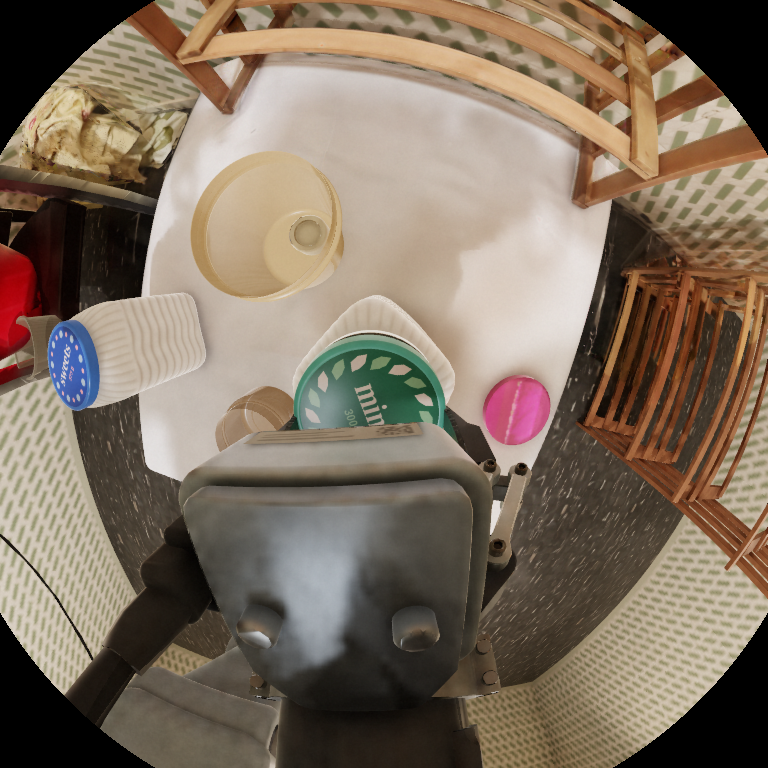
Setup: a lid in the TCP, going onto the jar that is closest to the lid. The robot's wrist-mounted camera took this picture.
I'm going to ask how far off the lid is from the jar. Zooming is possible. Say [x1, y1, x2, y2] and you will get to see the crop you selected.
[260, 200, 540, 480]
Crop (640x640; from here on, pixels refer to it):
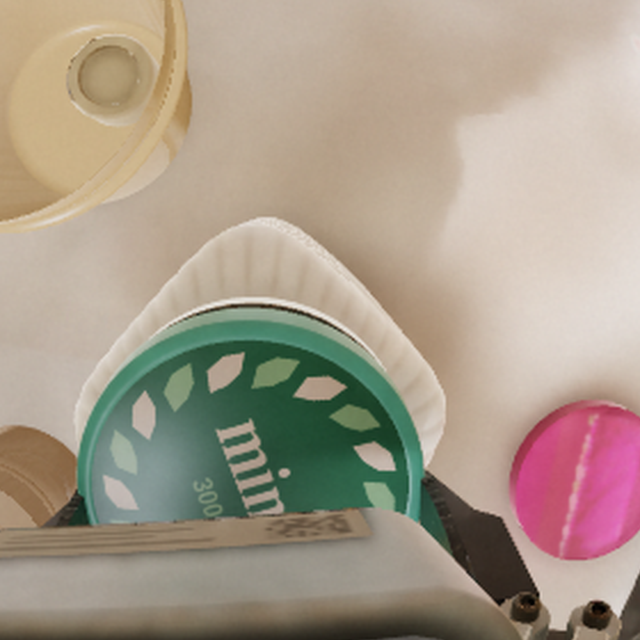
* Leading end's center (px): x=250, y=474
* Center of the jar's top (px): x=253, y=462
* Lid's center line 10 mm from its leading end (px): x=249, y=491
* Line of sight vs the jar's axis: 20 degrees
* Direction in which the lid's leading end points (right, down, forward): [-0.01, -0.36, 0.93]
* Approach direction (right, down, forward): [0.00, -0.28, 0.96]
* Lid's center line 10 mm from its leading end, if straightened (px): x=249, y=488
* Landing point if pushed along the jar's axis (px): x=251, y=466
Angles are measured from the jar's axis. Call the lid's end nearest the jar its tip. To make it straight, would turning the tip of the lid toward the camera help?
No
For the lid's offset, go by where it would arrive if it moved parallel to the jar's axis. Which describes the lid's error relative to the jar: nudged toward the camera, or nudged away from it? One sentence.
It's nudged away from the camera.
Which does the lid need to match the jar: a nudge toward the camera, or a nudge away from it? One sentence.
It needs a nudge toward the camera.
